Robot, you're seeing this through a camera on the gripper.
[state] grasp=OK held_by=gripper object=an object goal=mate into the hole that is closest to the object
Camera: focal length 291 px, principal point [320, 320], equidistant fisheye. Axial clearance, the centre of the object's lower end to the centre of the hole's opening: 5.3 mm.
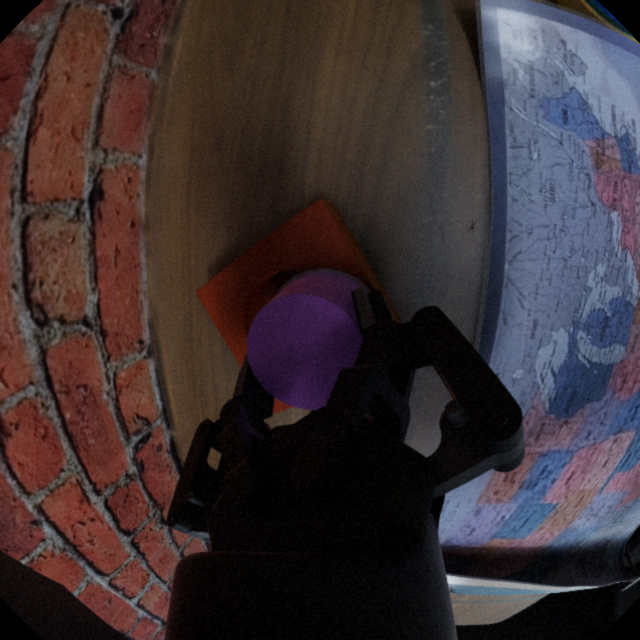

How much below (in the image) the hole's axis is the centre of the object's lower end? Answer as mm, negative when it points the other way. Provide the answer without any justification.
-3.8
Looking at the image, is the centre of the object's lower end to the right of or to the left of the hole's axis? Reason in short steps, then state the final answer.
Leading end at [324, 327], hole at [292, 326]
Gap along the axis ≈ 5.3 mm
Pushed straight in, it lands at [326, 324]
Its miss has a component of 34.6 px right
Scale that way ≈ 1.41 px/mm
Offset = 34.6 / 1.41 = 24.5 mm
=> Right
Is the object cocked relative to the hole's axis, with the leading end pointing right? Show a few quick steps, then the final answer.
Leading end at [324, 327]
50 mm back along its center line: [304, 354]
If it were straight, that would be at [297, 360]
The difference has a component of 7.1 px right
At about 1.94 px/mm, that's 7.1 / 1.94 = 3.7 mm
Its tail end leans asin(3.7 / 50) = 4° that way, so its leading end points left
=> No
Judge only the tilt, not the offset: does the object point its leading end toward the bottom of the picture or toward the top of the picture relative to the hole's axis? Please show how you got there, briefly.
Leading end at [324, 327]
50 mm back along its center line: [304, 354]
If it were straight, that would be at [297, 360]
The difference has a component of 7.0 px toward the top of the picture
At about 1.83 px/mm, that's 7.0 / 1.83 = 3.8 mm
Its tail end leans asin(3.8 / 50) = 4° that way, so its leading end points toward the bottom of the picture
=> Down
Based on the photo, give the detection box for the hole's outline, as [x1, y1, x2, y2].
[243, 270, 348, 376]
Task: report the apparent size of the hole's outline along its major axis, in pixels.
113 px
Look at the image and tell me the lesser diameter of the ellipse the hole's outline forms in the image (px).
98 px
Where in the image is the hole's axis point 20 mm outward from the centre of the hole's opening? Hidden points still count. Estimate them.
[280, 336]
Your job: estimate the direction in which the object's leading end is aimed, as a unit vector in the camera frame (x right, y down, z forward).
[0.21, -0.24, 0.95]
